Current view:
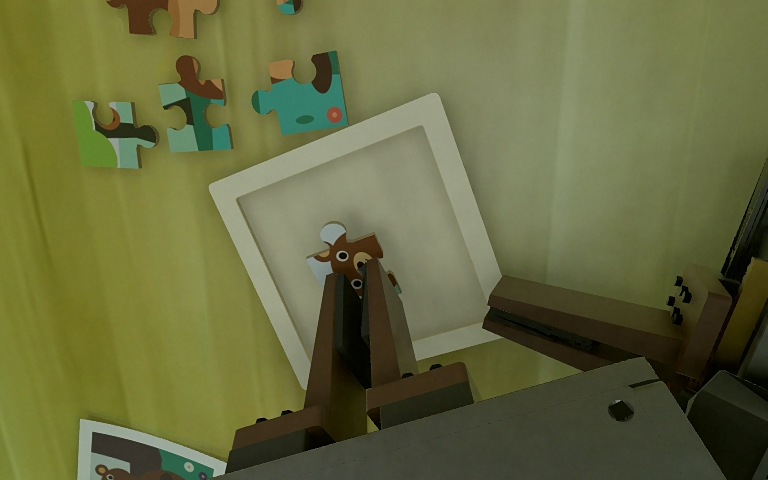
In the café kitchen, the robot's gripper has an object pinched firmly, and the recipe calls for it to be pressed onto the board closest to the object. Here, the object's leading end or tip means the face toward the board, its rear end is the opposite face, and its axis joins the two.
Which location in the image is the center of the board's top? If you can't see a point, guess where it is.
[363, 256]

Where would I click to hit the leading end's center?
[355, 273]

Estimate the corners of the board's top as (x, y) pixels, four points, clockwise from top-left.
[237, 197], [423, 123], [492, 317], [314, 366]

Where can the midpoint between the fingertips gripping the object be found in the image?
[365, 291]

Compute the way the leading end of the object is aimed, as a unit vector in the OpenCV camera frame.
[0.00, -0.46, 0.89]

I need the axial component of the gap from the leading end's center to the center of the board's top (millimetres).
19.4

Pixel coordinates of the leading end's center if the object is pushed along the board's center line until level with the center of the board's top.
[364, 258]

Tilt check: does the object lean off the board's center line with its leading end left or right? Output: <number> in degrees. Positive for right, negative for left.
-9

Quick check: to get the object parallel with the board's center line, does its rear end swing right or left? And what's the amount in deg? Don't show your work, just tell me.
9° left

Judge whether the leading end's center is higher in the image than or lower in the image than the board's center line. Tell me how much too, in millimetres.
0.9 mm lower

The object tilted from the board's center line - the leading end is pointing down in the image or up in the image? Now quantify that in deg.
12° up

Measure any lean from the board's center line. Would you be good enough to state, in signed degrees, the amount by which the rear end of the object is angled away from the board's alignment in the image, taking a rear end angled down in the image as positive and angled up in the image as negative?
+12°
